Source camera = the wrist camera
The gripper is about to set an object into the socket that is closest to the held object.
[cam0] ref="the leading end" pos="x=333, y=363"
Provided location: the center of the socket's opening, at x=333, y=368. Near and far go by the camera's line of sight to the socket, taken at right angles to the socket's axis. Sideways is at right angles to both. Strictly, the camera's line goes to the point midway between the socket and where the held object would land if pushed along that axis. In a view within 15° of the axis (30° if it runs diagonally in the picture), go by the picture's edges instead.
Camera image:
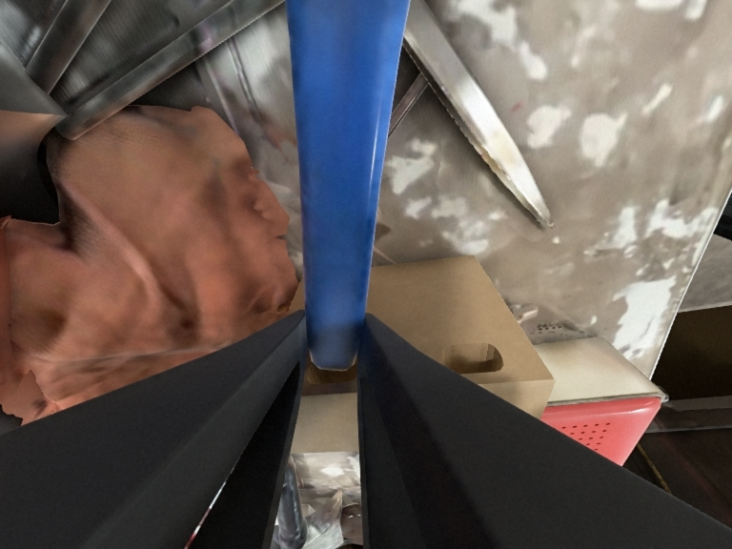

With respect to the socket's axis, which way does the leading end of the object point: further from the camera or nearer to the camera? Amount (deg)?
further, 13 degrees

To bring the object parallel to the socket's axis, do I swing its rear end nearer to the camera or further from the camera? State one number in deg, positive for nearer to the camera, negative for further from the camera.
-13

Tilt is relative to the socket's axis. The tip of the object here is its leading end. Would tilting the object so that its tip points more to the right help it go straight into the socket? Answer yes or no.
yes

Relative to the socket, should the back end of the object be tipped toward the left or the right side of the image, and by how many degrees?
Toward the left side, 11 degrees

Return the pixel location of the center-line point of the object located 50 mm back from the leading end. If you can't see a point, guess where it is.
x=339, y=239

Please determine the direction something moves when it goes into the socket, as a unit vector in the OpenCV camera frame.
[0.16, 0.82, 0.55]

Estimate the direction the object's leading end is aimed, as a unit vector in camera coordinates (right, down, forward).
[-0.11, 0.75, 0.65]

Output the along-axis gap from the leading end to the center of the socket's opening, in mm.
2.6 mm

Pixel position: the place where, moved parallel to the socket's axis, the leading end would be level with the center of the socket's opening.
x=335, y=368

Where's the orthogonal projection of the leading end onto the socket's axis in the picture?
x=331, y=363
